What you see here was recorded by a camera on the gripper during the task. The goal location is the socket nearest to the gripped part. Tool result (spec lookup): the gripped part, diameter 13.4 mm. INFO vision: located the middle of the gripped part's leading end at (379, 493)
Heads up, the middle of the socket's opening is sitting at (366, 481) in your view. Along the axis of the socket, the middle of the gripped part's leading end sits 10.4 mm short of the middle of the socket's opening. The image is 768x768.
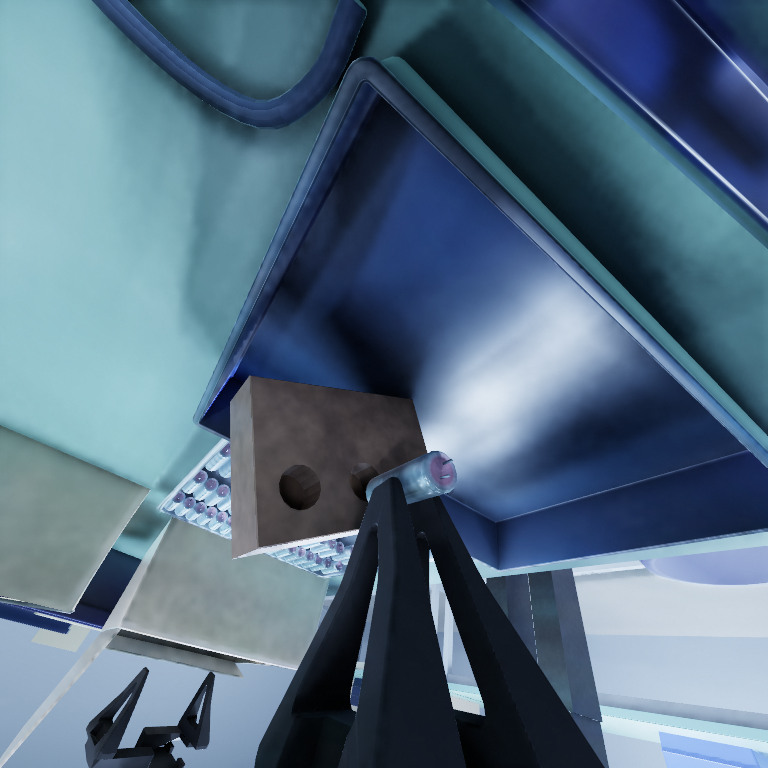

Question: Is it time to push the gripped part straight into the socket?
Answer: No. Tilt the gripped part's rear end 10.0 degrees to the far side, pivoting on its leading end. Move the gripped part 6.8 mm toward the top of the picture and 4.4 mm to the far side. Then slide it straight in.

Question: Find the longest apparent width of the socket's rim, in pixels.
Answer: 40

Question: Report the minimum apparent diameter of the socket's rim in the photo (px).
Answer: 30

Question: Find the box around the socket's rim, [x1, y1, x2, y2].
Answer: [350, 463, 381, 501]

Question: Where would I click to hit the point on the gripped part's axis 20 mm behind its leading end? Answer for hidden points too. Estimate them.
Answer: (406, 483)

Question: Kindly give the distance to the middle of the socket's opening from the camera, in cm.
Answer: 15.1 cm

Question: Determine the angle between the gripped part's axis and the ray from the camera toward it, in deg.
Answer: 30.9

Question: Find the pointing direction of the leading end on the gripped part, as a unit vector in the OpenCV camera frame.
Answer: [-0.50, 0.43, 0.75]

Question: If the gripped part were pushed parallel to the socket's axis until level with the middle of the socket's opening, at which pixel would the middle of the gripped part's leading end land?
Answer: (364, 500)

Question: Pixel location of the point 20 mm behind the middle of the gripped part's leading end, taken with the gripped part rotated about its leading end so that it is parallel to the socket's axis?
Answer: (412, 480)

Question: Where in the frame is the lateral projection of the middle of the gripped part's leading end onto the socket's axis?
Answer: (380, 474)
